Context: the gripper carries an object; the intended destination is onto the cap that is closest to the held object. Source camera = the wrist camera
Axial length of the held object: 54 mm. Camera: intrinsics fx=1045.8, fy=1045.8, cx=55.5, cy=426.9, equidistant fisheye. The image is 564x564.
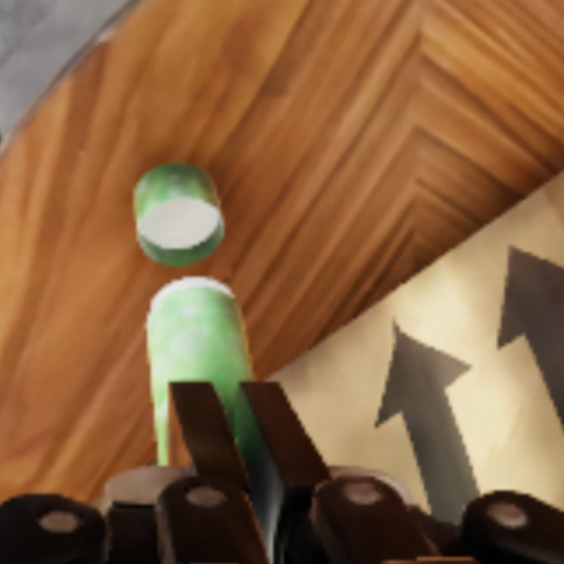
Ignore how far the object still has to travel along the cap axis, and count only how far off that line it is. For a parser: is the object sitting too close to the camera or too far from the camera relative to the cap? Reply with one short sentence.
It is too close to the camera.

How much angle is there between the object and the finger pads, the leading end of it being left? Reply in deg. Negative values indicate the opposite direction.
1

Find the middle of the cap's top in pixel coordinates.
[179, 219]

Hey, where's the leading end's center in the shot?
[192, 305]

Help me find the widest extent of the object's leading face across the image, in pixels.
85

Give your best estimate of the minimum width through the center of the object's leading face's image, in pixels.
61

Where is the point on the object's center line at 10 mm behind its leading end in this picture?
[197, 342]

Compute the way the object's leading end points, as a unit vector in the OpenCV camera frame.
[-0.02, -0.77, 0.64]

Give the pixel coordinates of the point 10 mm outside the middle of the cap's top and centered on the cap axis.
[184, 249]

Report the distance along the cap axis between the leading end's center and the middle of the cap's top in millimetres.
29 mm

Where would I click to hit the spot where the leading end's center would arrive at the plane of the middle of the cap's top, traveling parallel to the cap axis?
[175, 212]

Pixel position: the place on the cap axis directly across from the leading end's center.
[196, 312]
